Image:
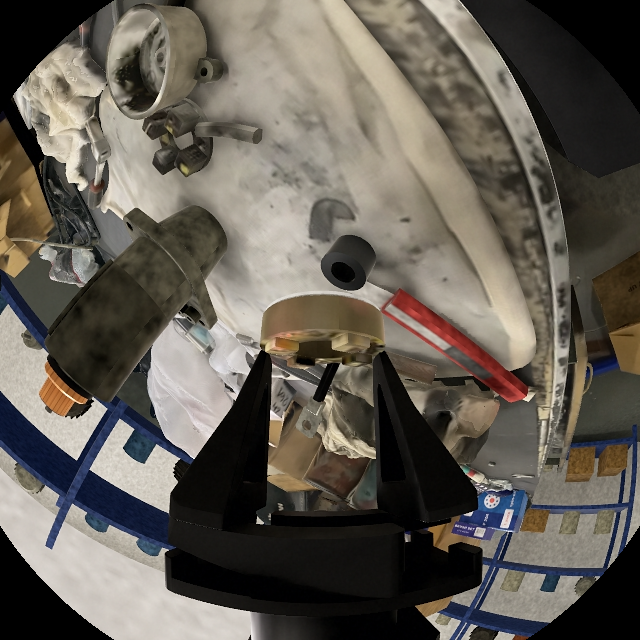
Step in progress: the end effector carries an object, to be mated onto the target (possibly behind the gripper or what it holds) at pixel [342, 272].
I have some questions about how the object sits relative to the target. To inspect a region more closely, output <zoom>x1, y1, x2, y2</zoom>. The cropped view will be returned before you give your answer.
<zoom>140, 170, 480, 510</zoom>
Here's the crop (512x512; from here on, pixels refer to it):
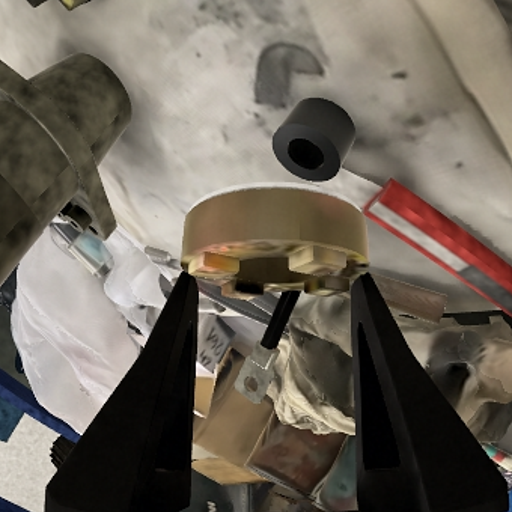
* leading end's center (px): (275, 223)
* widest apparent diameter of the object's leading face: 174 px
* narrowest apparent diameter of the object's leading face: 69 px
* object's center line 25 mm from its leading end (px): (274, 305)
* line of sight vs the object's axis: 67.4 deg
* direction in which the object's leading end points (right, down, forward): [0.01, -0.93, 0.38]
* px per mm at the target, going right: 2.9
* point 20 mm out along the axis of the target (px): (280, 193)
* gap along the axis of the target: 31.0 mm
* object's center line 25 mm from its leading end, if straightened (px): (234, 290)
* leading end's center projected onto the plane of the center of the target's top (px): (315, 157)
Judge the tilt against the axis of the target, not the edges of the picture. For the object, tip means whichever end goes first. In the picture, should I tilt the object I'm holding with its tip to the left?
No
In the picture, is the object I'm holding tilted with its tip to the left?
Yes
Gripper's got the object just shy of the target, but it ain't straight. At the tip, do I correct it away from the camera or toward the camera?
Away
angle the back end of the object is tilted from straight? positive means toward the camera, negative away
-5.3°
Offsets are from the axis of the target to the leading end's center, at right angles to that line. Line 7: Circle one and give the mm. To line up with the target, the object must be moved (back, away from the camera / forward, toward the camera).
Back, away from the camera, 1.2 mm
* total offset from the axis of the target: 3.6 mm
